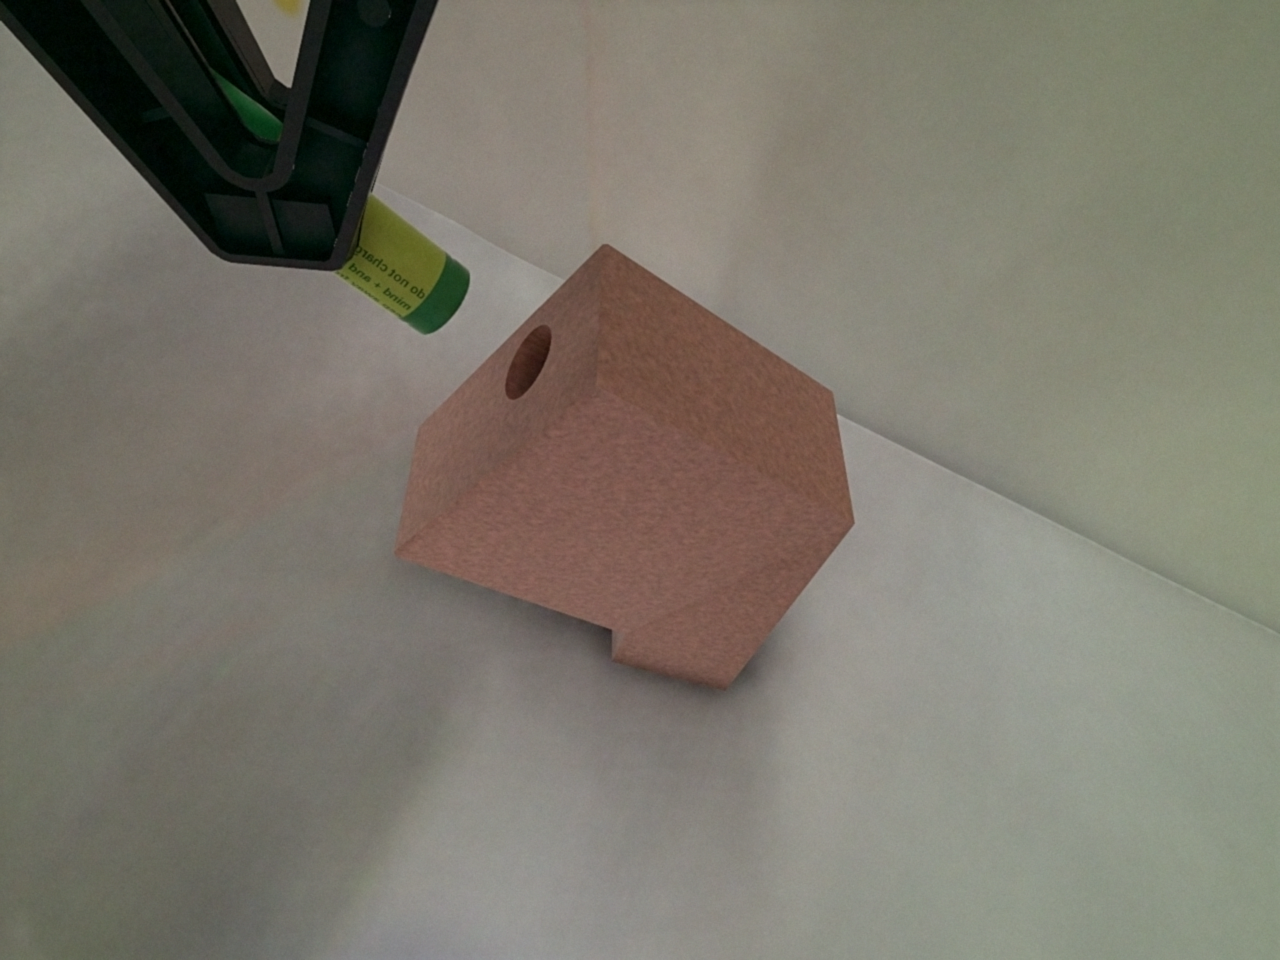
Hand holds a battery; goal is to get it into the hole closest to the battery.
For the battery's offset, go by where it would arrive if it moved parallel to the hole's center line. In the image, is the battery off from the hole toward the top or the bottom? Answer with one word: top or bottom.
top

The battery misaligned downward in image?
No

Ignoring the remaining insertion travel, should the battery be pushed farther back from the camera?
Yes.

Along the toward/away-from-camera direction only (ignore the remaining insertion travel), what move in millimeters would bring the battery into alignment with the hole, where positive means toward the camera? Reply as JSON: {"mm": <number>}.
{"mm": -1}

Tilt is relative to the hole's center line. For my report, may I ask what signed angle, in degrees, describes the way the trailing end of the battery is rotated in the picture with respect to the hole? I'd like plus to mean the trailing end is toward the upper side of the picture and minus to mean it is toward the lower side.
+8.0°

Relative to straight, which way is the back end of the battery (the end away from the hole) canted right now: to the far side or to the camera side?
Camera side

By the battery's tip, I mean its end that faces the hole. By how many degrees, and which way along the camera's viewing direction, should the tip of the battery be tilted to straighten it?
6.0° toward the camera
